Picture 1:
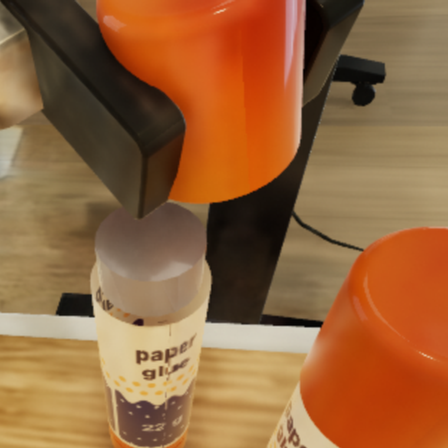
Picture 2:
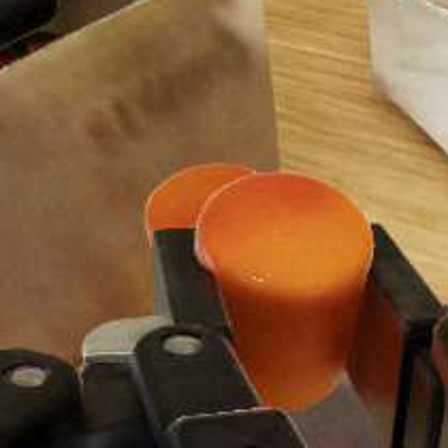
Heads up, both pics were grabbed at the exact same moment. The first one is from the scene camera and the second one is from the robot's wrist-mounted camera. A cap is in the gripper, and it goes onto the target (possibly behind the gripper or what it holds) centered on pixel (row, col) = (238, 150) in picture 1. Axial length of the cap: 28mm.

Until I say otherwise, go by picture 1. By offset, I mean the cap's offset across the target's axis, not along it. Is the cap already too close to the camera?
No

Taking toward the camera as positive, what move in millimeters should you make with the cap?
4.5 mm

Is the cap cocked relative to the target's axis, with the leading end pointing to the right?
Yes

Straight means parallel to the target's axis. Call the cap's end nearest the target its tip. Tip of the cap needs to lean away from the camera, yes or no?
No

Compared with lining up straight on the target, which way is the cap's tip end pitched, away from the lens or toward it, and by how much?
Away from the lens, 3.2°
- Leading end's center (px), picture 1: (214, 146)
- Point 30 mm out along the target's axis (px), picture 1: (152, 89)
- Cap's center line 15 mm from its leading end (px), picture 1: (204, 62)
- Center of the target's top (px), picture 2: (338, 418)
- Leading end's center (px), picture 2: (267, 349)
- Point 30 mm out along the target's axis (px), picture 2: (330, 294)
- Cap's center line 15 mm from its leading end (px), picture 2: (278, 286)
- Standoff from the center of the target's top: 17.2 mm
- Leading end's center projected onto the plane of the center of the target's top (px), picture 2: (276, 415)
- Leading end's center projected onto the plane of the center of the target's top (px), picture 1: (204, 223)

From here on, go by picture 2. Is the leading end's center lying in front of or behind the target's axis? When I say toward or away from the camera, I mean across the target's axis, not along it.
Behind

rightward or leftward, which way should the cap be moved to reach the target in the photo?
rightward

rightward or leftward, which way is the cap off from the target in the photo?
leftward
